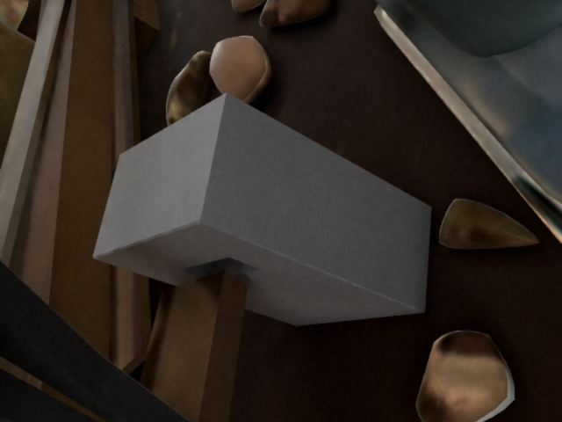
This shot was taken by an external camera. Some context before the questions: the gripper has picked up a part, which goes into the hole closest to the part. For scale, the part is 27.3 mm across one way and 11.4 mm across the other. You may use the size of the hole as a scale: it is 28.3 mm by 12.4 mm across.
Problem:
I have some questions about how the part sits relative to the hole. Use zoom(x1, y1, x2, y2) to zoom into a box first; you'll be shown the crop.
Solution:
zoom(100, 202, 320, 422)
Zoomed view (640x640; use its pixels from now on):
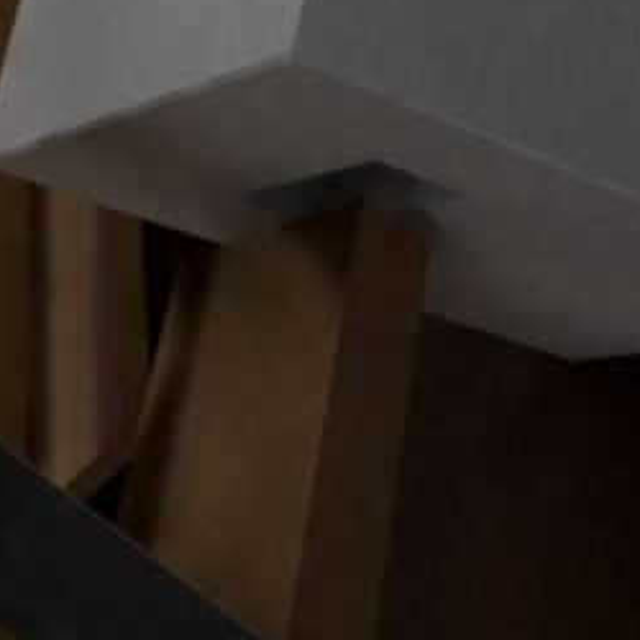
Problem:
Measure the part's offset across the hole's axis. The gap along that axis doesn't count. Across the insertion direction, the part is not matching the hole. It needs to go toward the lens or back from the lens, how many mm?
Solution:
Toward the lens, 4.3 mm.
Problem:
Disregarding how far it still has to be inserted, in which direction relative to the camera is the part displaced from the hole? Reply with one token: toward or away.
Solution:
away
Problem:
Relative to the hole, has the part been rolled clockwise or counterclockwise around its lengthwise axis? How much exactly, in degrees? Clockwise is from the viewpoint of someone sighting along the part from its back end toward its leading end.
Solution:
clockwise, 11 degrees
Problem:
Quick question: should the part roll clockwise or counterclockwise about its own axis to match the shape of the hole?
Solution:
counterclockwise
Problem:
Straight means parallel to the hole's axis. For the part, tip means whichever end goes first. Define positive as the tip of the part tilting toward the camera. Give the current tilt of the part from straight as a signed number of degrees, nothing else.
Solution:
-17
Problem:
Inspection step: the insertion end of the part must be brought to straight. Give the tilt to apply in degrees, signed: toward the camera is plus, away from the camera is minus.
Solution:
17°
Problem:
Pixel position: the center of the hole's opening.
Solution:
(345, 196)
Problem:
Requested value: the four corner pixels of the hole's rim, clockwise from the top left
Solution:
(231, 196), (375, 160), (469, 195), (320, 227)
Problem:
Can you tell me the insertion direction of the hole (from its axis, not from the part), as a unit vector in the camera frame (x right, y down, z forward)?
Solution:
[0.14, -0.92, 0.37]
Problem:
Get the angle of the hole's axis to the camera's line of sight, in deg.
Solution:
74 degrees
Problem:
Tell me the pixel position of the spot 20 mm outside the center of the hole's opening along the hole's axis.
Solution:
(312, 376)
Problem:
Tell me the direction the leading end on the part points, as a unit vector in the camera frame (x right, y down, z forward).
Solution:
[0.09, -0.78, 0.62]
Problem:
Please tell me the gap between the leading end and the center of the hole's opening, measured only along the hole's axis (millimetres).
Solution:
6.1 mm
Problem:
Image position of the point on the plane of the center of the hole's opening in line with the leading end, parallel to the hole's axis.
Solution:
(312, 200)
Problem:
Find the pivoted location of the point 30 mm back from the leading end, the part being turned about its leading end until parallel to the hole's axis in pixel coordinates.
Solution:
(248, 529)
